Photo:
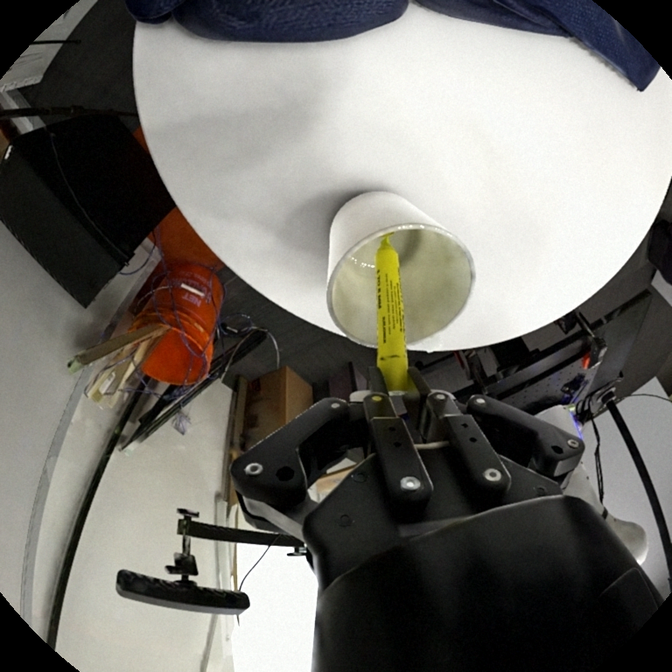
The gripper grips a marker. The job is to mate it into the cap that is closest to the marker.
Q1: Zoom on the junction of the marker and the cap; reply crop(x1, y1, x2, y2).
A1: crop(320, 190, 420, 290)
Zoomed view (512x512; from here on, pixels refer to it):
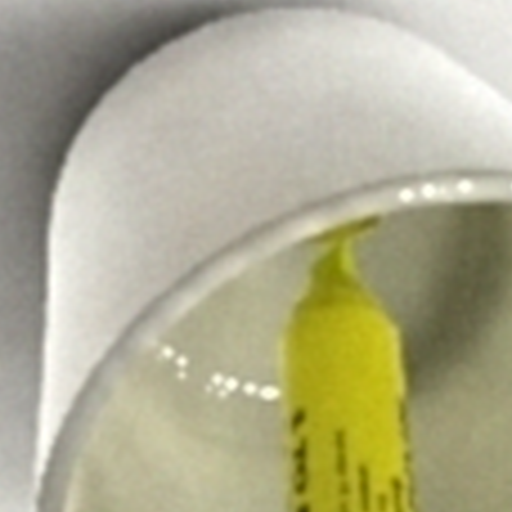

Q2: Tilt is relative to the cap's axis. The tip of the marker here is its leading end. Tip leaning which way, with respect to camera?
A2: Away from the camera.

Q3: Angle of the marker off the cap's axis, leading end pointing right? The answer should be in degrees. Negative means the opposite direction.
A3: +4

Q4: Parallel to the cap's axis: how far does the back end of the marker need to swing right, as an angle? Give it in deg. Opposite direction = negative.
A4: +4
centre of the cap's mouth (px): (329, 221)
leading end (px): (334, 245)
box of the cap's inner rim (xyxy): [278, 198, 379, 243]
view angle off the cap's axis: 65°
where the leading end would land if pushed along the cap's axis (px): (328, 215)
